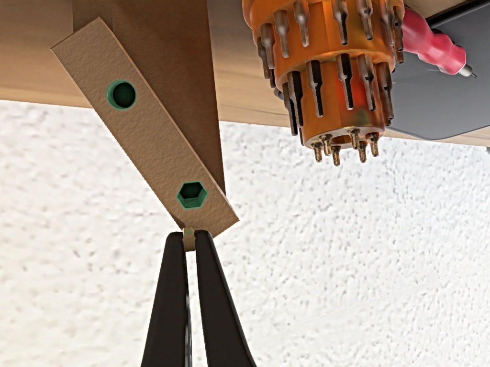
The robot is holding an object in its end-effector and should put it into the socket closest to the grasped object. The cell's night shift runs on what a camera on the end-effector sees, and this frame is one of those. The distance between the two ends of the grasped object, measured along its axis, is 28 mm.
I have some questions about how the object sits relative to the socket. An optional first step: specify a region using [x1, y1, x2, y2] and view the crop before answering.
[110, 170, 250, 310]
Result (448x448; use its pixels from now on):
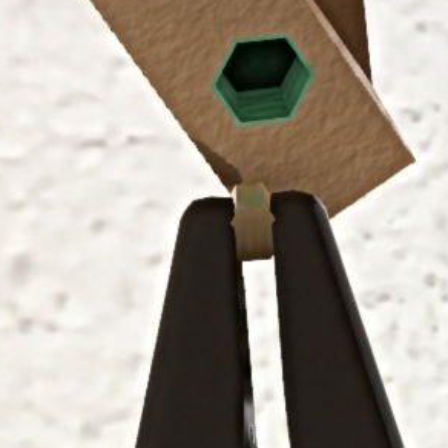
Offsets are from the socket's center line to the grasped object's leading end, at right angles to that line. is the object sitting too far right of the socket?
no
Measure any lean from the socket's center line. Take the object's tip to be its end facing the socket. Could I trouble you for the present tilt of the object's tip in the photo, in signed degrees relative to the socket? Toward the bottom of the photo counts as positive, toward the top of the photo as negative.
+7°
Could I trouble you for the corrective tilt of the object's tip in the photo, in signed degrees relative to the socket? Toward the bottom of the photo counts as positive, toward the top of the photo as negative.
-7°
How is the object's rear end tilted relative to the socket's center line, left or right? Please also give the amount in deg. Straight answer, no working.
left, 1 deg
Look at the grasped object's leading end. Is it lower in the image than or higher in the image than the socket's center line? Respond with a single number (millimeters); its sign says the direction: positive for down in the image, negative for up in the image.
9.3
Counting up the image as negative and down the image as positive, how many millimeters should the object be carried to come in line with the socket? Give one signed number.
-9.3 mm
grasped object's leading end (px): (248, 190)
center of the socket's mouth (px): (263, 80)
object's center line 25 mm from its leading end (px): (253, 229)
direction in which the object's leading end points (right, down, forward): [-0.12, -0.02, 0.99]
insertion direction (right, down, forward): [-0.14, -0.15, 0.98]
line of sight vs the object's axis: 6 deg
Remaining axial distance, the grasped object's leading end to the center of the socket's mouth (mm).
Hard to tell from nearly end-on: roughly 0 to 14 mm. A look from the side would help.
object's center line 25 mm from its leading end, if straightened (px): (261, 275)
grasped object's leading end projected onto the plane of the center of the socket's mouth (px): (248, 189)
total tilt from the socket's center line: 8 deg
